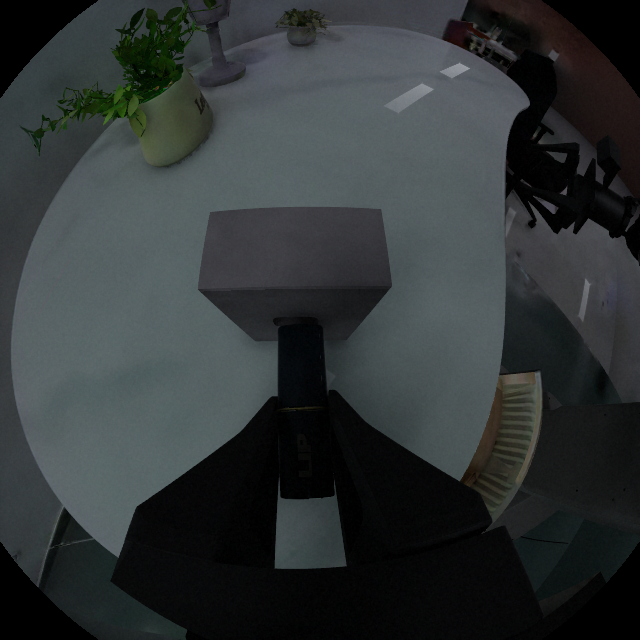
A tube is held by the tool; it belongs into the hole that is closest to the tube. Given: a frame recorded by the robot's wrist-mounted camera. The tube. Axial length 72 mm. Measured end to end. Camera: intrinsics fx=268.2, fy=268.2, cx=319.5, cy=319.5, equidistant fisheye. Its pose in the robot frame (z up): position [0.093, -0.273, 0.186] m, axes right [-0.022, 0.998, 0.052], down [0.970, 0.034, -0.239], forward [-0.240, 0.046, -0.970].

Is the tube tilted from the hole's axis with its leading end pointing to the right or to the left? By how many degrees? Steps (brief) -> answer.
Leading end at (300, 332)
50 mm back along its center line: (304, 443)
If it were straight, that would be at (302, 440)
The difference has a component of 1.5 px to the right
At about 2.33 px/mm, that's 1.5 / 2.33 = 0.6 mm
Its back end leans asin(0.6 / 50) = 1° that way, so its leading end points to the left
Answer: 1 degree left
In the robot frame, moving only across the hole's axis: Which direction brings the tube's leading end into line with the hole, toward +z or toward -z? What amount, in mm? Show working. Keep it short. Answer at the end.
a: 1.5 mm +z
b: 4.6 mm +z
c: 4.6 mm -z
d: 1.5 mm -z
Move to the right ≈ -2.3 mm, along [-0.05, 1.00, -0.03]
Move further from the camera ≈ 4.7 mm, along [0.00, -0.03, -1.00]
z: -2.3 × -0.03 + 4.7 × -1.0 = -4.6 mm
Answer: c
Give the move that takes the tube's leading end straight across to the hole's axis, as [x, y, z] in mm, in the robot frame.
[0.1, -2.4, -4.6]
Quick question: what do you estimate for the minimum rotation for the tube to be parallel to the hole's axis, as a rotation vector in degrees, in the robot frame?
[-1, 15, -1]
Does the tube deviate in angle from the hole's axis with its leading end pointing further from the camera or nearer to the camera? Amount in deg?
15 degrees further
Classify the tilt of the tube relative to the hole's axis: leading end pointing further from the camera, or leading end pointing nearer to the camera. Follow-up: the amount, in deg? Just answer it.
15 degrees further
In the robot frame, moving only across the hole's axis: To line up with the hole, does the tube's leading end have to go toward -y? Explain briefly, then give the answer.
Move to the right ≈ -2.3 mm, along [-0.05, 1.00, -0.03]
Move further from the camera ≈ 4.7 mm, along [0.00, -0.03, -1.00]
y: -2.3 × 1.0 + 4.7 × -0.03 = -2.4 mm
Answer: yes
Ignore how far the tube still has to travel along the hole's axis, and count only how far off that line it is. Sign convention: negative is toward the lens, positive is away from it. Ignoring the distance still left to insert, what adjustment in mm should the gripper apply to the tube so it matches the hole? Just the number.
4.7
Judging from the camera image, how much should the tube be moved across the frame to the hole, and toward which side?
2.3 mm toward the left
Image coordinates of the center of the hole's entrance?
(295, 321)
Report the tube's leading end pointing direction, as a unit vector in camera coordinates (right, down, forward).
[-0.06, -0.87, 0.48]
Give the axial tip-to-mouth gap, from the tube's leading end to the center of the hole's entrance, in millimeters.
6.4
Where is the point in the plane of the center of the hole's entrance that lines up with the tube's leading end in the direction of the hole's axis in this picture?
(300, 319)
